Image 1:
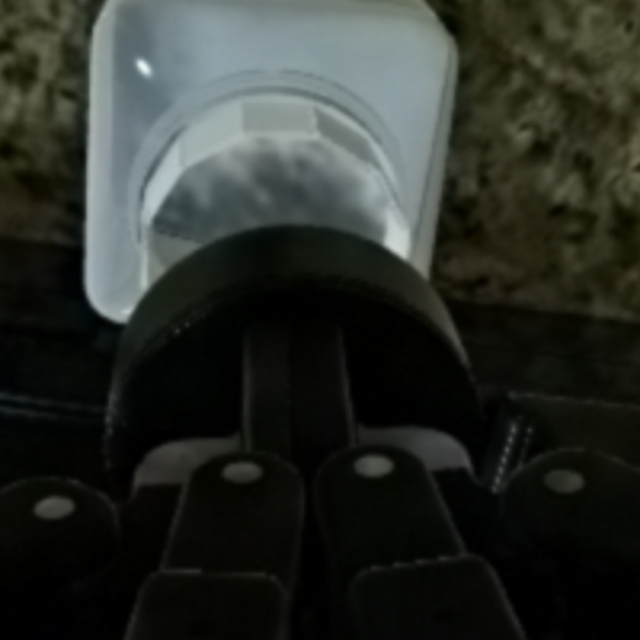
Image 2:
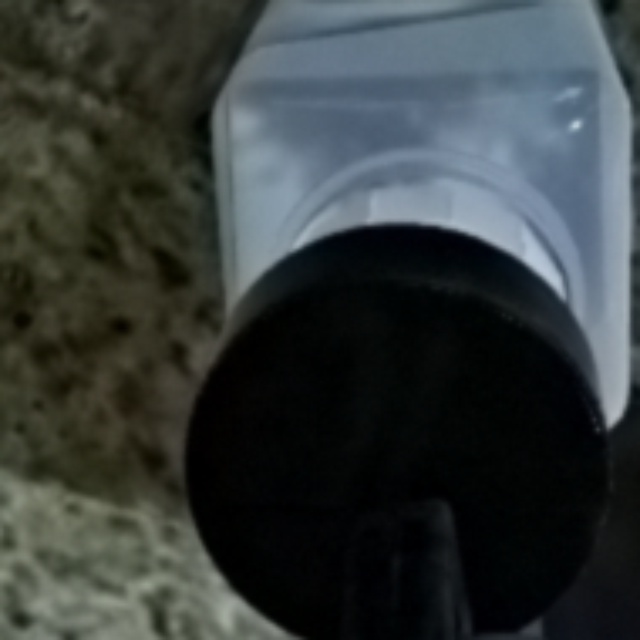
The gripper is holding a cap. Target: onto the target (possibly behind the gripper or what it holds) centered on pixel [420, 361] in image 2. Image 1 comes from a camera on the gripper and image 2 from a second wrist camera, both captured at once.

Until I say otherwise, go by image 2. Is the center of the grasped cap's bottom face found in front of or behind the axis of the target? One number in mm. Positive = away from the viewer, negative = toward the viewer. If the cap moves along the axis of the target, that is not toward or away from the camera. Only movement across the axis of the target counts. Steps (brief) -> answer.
Image 2: leading end at (402, 407), target at (420, 361)
Image 1: leading end at (287, 383), target at (274, 259)
Let g be the gap along the axis, d the offset away from image 2's camera, and s the offset to the right in image 2
s ≈ -2.1 mm
In image 2 it looks 6.5 mm out along the axis: 0.42 g + 0.91 d + 0.01 s = 6.5
In image 1 it looks 19.7 mm out along the axis: 0.42 g - 0.87 d - 0.25 s = 19.7
Solving: g = 30.9 mm, d = -7.1 mm
Answer: -7.1
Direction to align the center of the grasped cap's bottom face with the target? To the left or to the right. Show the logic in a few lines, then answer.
Leading end at (402, 407), target at (420, 361)
Gap along the axis ≈ 31.0 mm
Pushed straight on, it lands at (409, 319)
Its miss has a component of 13.5 px to the left
Scale that way ≈ 6.29 px/mm
Offset = 13.5 / 6.29 = 2.1 mm
Answer: Right
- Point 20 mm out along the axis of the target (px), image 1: (279, 310)
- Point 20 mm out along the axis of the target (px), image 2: (417, 418)
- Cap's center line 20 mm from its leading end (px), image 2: (394, 476)
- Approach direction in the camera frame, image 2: [0.05, -0.35, 0.94]
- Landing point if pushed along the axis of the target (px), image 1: (278, 296)
